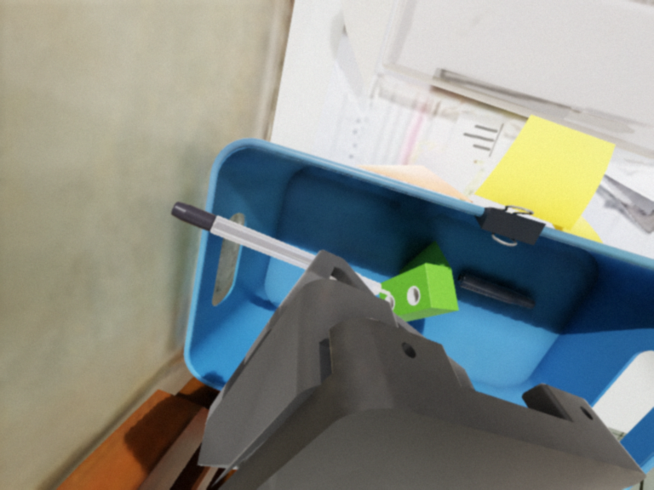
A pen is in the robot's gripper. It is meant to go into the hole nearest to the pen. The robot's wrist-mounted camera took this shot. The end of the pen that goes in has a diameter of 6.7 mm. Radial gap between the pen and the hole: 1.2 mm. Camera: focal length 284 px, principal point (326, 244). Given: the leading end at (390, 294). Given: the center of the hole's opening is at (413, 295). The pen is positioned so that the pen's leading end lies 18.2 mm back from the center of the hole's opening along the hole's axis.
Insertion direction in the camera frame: [0.91, 0.17, 0.38]
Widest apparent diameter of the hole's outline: 16 px
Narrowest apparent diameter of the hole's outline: 11 px
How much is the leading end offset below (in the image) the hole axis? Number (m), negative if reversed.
0.0008
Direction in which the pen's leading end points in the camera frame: [0.86, 0.37, 0.35]
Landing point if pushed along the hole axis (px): (415, 297)
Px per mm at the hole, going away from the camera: 1.2
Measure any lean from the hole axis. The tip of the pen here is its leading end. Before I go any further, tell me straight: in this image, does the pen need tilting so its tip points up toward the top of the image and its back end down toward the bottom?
Yes
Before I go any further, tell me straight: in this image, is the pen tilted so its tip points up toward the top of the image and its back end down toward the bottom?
No
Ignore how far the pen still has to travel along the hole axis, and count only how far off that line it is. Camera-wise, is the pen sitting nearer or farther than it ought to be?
nearer
